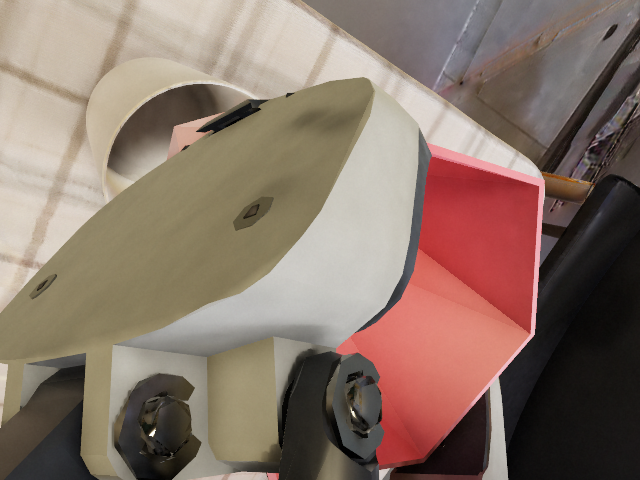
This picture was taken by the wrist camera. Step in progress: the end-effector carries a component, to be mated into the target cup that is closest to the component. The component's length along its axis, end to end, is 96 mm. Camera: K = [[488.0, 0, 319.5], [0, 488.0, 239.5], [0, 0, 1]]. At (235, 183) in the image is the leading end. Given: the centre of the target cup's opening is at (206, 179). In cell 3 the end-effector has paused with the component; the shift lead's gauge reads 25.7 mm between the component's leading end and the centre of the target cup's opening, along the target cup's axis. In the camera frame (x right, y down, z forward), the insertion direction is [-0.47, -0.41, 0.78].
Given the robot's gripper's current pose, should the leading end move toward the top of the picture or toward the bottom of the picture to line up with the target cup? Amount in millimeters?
Down, 6.4 mm
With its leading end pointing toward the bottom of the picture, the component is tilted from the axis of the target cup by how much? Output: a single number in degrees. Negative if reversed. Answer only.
3.4
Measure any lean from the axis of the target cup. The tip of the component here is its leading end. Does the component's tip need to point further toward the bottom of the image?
No
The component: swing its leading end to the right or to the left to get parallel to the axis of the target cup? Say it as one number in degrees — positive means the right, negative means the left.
-0.5
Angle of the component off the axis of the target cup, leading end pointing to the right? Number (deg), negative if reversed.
0.5
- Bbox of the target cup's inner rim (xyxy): [105, 84, 289, 262]
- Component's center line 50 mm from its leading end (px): (299, 237)
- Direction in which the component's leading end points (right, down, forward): [-0.46, -0.36, 0.81]
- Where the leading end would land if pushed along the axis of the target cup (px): (212, 161)
